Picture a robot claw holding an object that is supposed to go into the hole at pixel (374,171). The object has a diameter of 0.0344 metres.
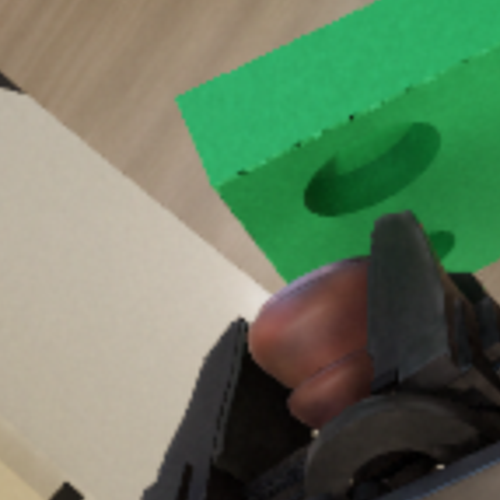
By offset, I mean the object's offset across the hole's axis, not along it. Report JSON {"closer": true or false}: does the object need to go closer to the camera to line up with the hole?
{"closer": false}

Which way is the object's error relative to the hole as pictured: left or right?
Left

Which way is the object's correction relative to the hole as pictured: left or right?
Right

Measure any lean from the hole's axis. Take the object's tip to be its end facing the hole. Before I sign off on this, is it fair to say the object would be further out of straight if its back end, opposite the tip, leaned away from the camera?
Yes
